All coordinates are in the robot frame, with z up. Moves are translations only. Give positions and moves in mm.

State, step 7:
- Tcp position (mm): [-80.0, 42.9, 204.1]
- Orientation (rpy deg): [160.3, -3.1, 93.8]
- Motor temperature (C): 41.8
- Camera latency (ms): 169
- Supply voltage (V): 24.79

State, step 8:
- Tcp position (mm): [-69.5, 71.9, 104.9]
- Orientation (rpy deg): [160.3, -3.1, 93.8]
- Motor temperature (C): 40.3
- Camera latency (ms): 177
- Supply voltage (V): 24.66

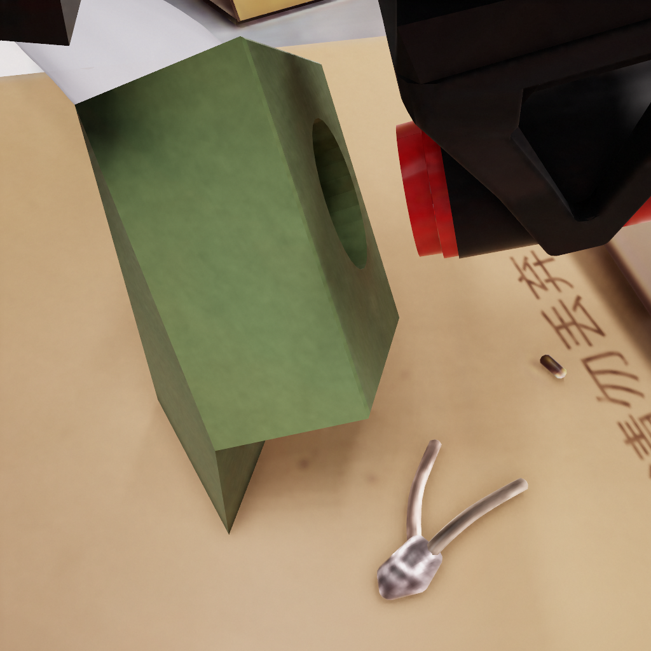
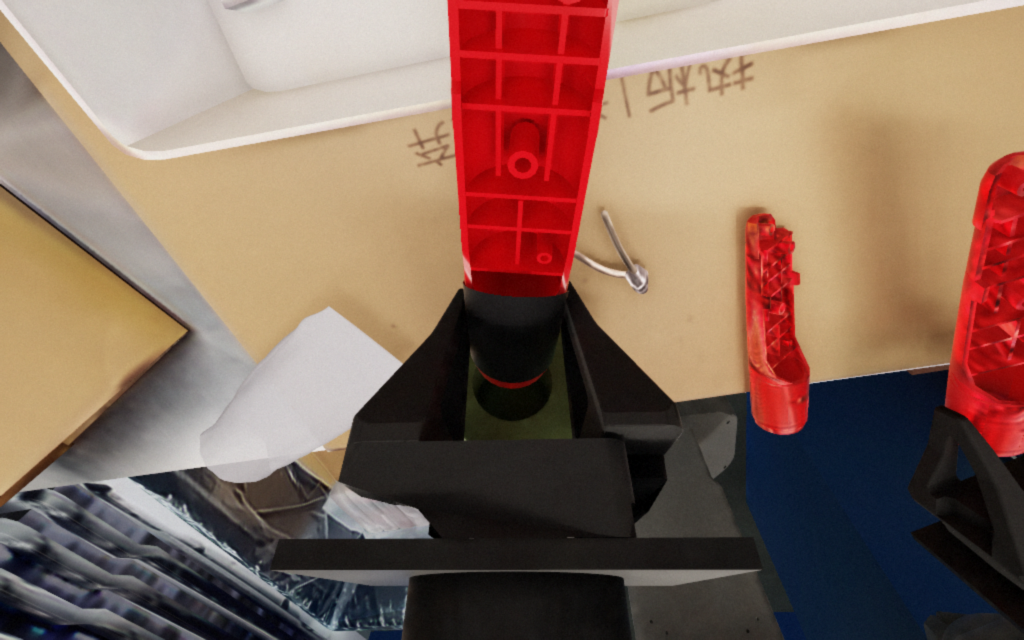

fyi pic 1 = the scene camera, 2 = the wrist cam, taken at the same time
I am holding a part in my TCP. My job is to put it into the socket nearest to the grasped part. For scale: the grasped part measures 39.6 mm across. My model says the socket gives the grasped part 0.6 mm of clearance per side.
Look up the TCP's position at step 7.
[-80.0, 42.9, 204.1]
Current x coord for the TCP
-69.5
